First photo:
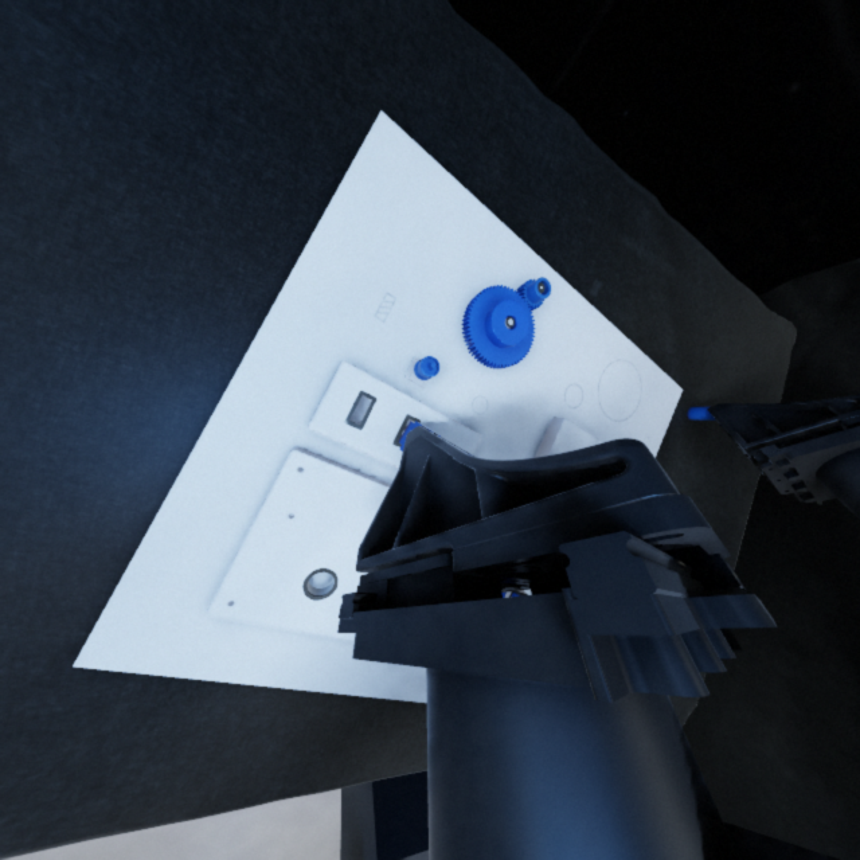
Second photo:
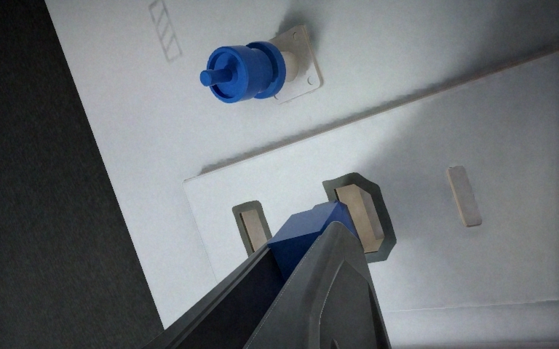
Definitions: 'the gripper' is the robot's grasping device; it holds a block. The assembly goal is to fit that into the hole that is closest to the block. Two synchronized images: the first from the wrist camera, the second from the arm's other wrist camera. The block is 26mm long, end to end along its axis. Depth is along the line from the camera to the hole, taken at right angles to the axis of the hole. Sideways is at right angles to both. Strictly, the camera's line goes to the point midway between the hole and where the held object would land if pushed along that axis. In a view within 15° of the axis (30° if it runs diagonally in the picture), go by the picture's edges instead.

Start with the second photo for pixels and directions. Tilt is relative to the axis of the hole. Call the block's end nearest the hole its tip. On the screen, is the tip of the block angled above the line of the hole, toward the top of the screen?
Yes
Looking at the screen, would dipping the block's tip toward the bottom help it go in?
Yes
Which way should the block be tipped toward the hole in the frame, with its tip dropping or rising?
dropping
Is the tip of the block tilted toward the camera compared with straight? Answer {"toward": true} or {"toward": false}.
{"toward": false}
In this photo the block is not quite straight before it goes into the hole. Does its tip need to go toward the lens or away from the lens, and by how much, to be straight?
Toward the lens, 11.3°
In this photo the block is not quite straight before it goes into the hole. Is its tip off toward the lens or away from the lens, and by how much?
Away from the lens, 11.3°
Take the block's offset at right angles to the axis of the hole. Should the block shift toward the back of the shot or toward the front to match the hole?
Toward the front
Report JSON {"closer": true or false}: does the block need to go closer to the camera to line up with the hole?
{"closer": true}
